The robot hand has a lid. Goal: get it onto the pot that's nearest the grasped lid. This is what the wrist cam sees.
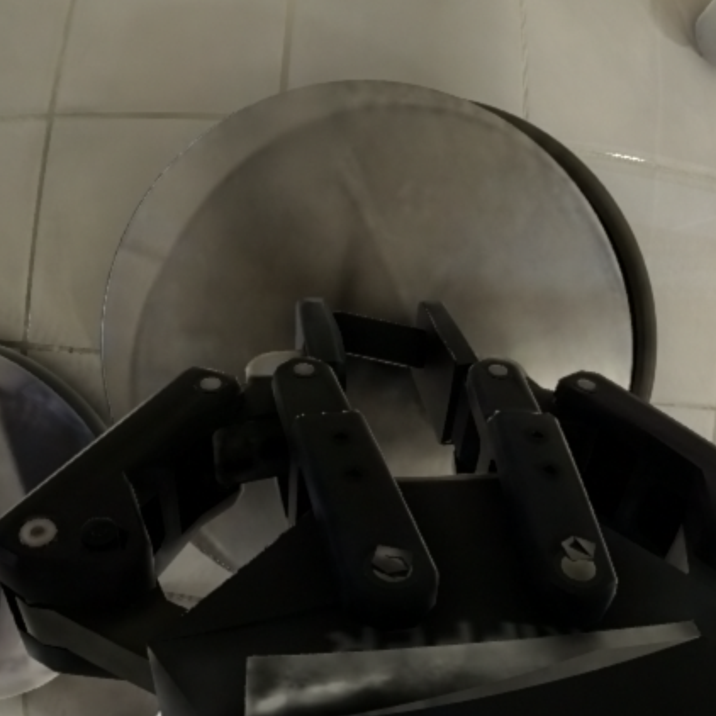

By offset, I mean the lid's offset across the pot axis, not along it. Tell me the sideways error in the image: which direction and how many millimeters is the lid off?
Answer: Left, 21.7 mm
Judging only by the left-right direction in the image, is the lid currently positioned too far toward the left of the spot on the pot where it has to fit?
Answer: Yes
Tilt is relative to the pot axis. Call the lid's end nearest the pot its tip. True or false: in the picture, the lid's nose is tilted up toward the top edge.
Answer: False
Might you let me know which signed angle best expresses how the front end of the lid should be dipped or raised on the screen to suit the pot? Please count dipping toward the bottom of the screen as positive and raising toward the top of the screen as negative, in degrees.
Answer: -2°
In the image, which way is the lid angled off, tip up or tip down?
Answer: Tip down
